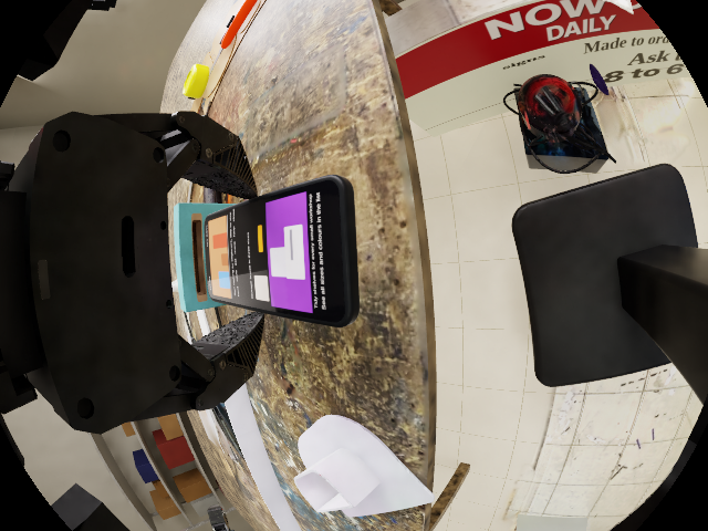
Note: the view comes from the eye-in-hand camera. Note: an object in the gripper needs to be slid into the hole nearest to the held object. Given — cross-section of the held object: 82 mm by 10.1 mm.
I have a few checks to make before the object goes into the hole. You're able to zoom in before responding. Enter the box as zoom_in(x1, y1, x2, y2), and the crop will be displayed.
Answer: zoom_in(140, 110, 400, 370)
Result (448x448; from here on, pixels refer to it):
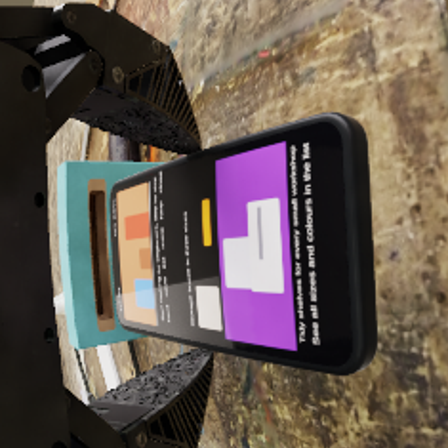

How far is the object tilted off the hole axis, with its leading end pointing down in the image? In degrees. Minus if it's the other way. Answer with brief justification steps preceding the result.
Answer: Leading end at (118, 256)
50 mm back along its center line: (159, 253)
If it were straight, that would be at (151, 256)
The difference has a component of 2.6 px up in the image
At about 2.11 px/mm, that's 2.6 / 2.11 = 1.2 mm
Its tail end leans asin(1.2 / 50) = 1° that way, so its leading end points down in the image
So: 1

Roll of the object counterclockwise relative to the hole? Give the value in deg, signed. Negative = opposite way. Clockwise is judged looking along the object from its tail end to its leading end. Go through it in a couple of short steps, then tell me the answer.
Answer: Across its leading end, its midline runs from (115, 193) to (123, 318)
Matched to the hole, that would run from (114, 193) to (124, 318)
So it's rolled about 1° clockwise
So: -1

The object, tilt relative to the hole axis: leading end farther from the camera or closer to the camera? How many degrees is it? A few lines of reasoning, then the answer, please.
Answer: Leading end at (118, 256)
50 mm back along its center line: (159, 253)
If it were straight, that would be at (151, 256)
The difference has a component of 7.8 px farther from the camera
At about 1.86 px/mm, that's 7.8 / 1.86 = 4.2 mm
Its tail end leans asin(4.2 / 50) = 5° that way, so its leading end points closer to the camera
So: Closer, 5°

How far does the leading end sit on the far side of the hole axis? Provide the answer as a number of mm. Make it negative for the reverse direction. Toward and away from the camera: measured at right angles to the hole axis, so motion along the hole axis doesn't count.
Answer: 0.1

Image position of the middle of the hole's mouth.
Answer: (99, 255)

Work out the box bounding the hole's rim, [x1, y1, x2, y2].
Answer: [89, 190, 112, 319]

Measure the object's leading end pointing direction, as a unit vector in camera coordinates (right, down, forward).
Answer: [-0.82, 0.00, 0.57]

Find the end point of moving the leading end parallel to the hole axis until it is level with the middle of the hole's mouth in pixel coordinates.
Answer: (99, 256)
